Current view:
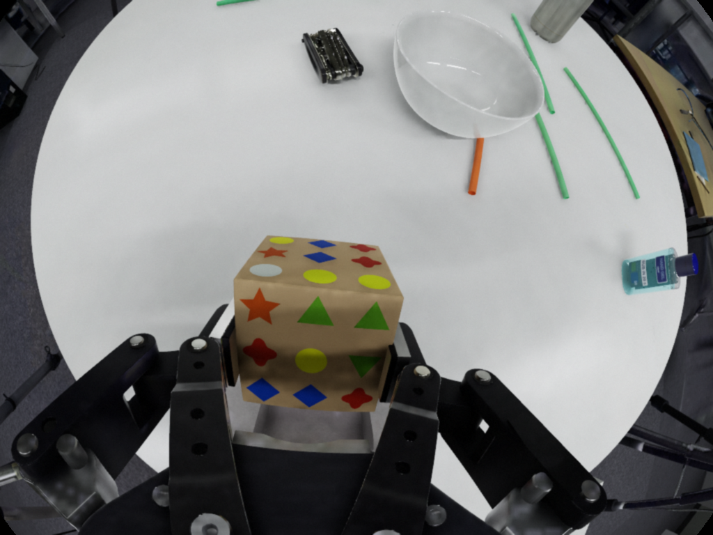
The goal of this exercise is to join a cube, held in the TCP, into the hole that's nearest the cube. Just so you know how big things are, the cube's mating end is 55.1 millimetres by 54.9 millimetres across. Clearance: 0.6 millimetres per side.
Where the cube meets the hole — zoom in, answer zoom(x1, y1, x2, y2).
zoom(60, 150, 430, 520)
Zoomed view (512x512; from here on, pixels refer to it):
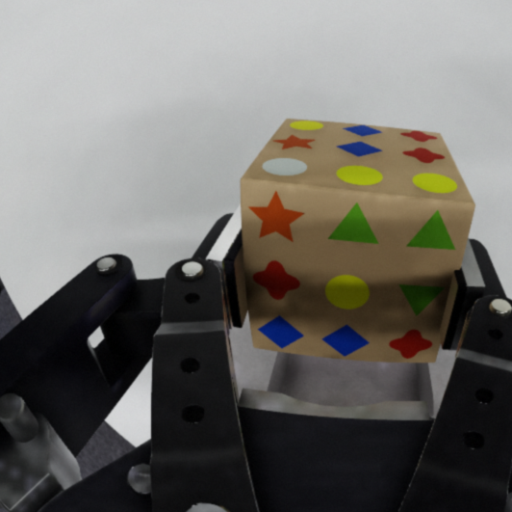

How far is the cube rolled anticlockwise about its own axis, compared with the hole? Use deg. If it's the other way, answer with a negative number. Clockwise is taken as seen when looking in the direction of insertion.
1

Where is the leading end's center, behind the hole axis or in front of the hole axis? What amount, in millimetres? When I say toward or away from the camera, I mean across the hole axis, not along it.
in front, 0.3 mm

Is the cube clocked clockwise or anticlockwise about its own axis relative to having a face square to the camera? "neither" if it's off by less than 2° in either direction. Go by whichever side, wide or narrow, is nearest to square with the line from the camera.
neither

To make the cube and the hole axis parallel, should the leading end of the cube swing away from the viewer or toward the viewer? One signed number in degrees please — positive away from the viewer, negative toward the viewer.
-5

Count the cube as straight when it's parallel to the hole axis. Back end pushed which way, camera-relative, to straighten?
Away from the camera.
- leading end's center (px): (349, 302)
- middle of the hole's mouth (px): (352, 357)
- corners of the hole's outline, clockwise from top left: (290, 306), (420, 317), (437, 417), (262, 405)
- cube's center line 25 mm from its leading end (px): (352, 240)
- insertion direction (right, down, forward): [-0.12, 0.96, 0.27]

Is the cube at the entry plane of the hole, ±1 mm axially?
no
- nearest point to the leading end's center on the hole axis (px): (356, 302)
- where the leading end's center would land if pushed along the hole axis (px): (346, 357)
